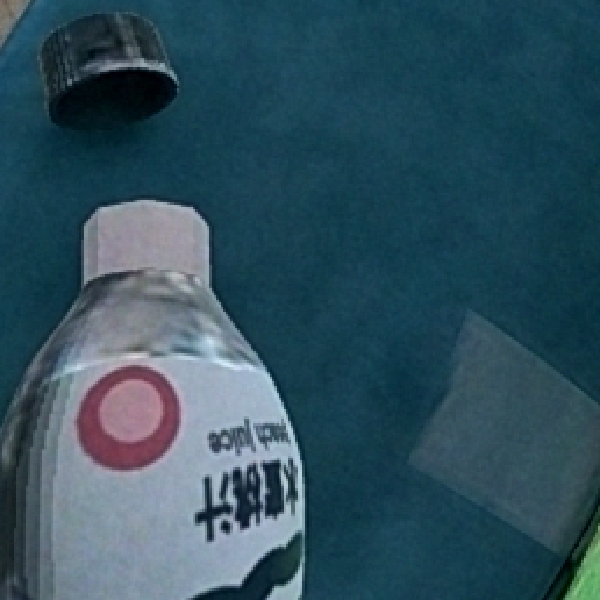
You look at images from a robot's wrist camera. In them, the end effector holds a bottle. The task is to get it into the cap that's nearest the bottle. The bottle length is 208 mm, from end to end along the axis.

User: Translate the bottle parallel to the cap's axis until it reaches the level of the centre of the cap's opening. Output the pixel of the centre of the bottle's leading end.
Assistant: (110, 87)

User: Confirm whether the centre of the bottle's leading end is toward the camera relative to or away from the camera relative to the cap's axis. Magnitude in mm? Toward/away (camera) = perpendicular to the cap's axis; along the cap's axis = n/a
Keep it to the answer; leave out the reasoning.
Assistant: Toward, 7.7 mm

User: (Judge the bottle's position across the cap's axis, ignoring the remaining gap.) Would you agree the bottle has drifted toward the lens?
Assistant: Yes

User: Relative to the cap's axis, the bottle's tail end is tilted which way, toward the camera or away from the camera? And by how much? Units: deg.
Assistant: Toward, 7°

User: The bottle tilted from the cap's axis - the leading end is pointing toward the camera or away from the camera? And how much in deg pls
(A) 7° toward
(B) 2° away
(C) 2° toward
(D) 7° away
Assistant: D

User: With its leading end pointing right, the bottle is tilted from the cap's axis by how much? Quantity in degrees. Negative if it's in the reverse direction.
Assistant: +12

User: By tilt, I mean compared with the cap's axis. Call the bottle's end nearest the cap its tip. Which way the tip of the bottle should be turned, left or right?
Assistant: It should be turned to the left.

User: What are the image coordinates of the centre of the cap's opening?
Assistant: (113, 101)

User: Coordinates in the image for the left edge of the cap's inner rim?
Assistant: (55, 115)

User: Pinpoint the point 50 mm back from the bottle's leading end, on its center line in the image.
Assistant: (147, 442)

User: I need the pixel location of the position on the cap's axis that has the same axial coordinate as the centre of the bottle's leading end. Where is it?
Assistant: (147, 233)

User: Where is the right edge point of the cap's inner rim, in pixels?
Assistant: (171, 89)

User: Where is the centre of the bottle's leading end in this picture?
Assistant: (145, 224)

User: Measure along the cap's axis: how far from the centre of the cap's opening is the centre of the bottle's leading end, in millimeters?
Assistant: 37.4 mm
